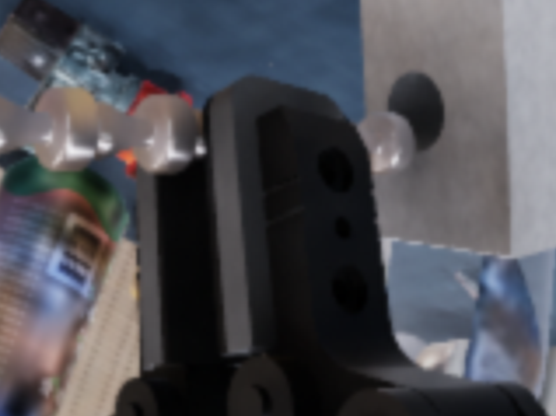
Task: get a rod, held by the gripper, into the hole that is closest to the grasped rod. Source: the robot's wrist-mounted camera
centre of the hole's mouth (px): x=415, y=111
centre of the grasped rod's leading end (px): x=392, y=144
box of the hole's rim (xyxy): [387, 71, 444, 151]
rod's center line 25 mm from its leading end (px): x=290, y=139
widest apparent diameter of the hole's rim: 81 px
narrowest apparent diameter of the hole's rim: 57 px
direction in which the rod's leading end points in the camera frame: [0.72, 0.04, 0.70]
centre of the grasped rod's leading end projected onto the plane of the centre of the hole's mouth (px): x=403, y=142
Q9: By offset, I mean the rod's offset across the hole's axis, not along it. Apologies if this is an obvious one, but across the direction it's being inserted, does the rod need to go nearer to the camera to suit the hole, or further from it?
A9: nearer
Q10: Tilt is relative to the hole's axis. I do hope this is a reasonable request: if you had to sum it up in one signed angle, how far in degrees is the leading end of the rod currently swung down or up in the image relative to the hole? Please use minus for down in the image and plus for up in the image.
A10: -6°
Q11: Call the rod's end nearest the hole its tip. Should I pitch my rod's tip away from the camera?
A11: No.
